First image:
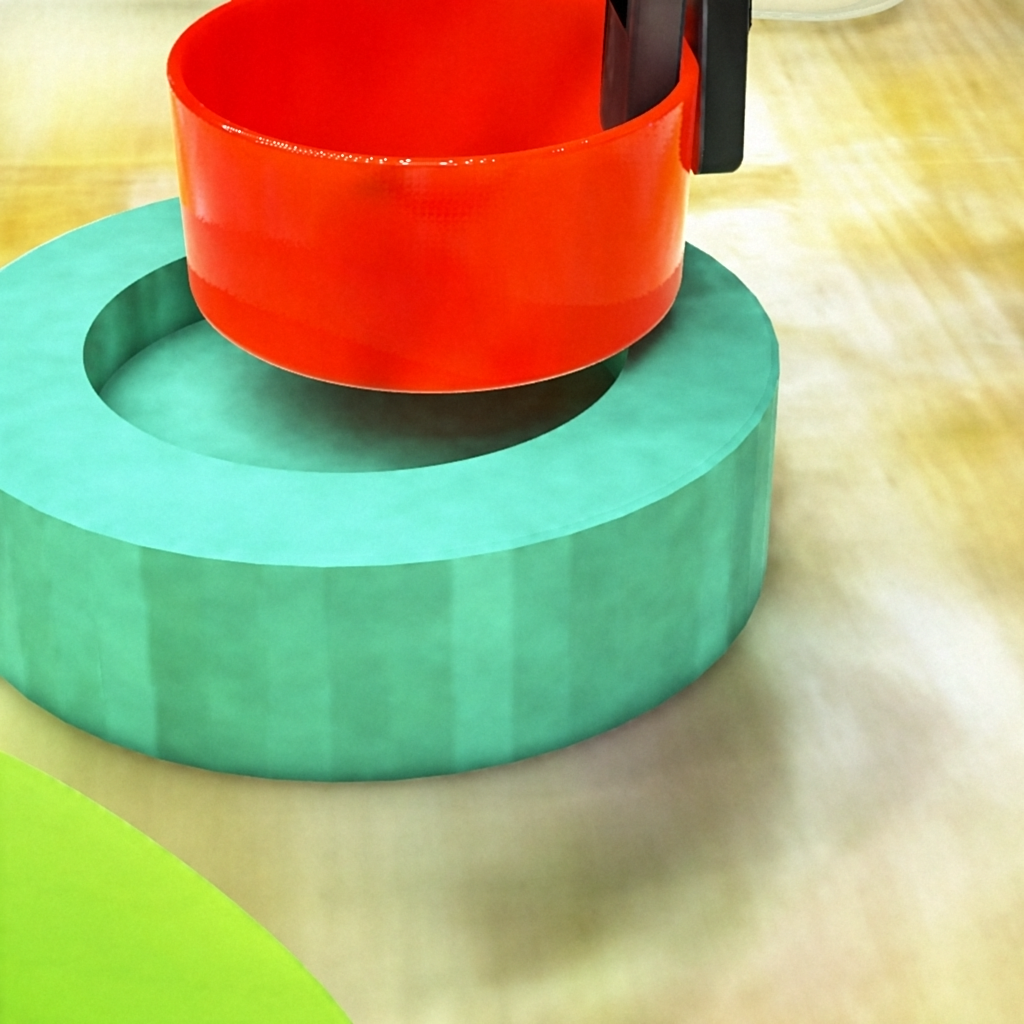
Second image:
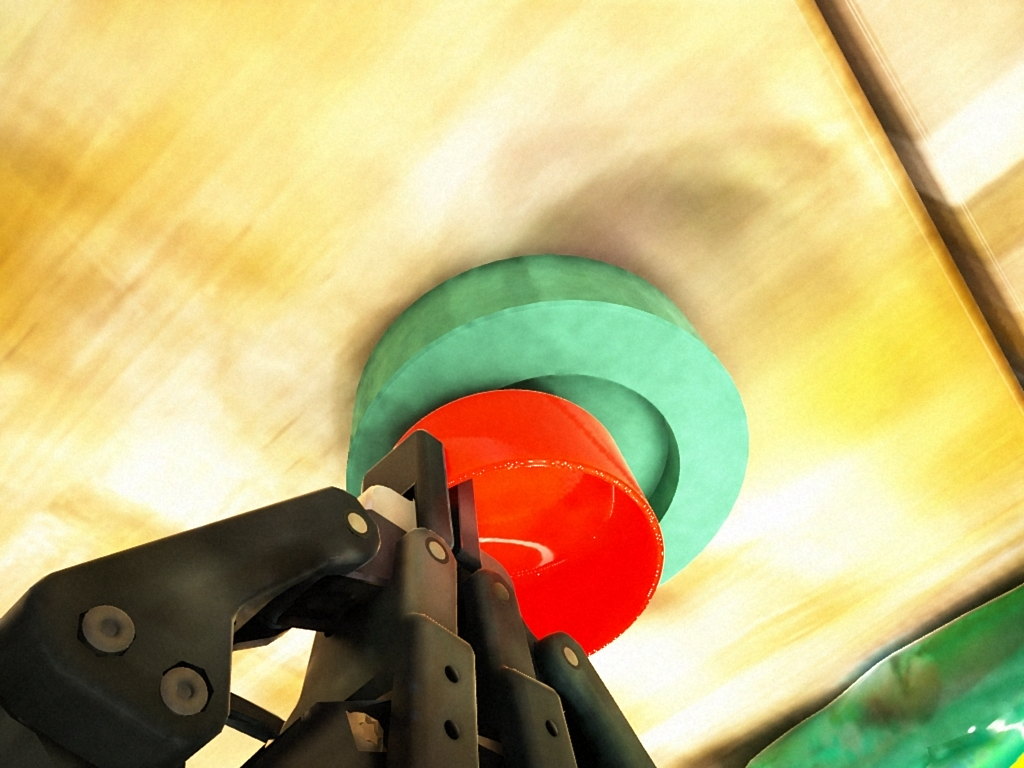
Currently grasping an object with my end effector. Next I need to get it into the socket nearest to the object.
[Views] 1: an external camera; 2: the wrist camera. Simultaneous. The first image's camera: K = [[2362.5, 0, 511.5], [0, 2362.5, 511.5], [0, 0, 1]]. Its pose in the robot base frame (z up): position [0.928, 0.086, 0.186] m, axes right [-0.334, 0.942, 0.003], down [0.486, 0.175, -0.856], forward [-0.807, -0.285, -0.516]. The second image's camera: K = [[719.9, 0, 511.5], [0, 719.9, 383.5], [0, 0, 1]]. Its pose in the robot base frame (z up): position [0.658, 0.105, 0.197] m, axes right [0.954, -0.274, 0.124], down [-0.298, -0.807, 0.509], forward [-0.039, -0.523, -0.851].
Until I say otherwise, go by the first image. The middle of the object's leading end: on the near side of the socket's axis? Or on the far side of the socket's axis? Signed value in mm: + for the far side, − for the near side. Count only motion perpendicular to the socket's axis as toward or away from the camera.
11
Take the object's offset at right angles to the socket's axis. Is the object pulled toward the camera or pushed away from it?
pushed
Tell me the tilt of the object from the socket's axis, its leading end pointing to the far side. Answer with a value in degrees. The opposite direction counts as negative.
1.5
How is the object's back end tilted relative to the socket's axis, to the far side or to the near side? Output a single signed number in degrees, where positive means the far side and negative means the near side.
-1.5
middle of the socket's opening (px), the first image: (357, 337)
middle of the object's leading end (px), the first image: (436, 278)
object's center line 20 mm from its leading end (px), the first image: (434, 151)
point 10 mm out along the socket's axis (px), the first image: (354, 273)
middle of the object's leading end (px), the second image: (502, 493)
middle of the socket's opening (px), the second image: (553, 487)
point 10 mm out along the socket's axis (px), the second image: (559, 509)
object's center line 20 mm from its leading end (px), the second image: (512, 541)
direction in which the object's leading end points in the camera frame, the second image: [-0.15, -0.49, 0.86]
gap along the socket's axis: 4 mm
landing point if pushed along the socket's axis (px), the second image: (500, 485)
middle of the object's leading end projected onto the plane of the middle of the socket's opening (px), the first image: (436, 302)
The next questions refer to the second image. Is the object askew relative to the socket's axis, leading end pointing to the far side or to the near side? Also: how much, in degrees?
0.7° to the far side
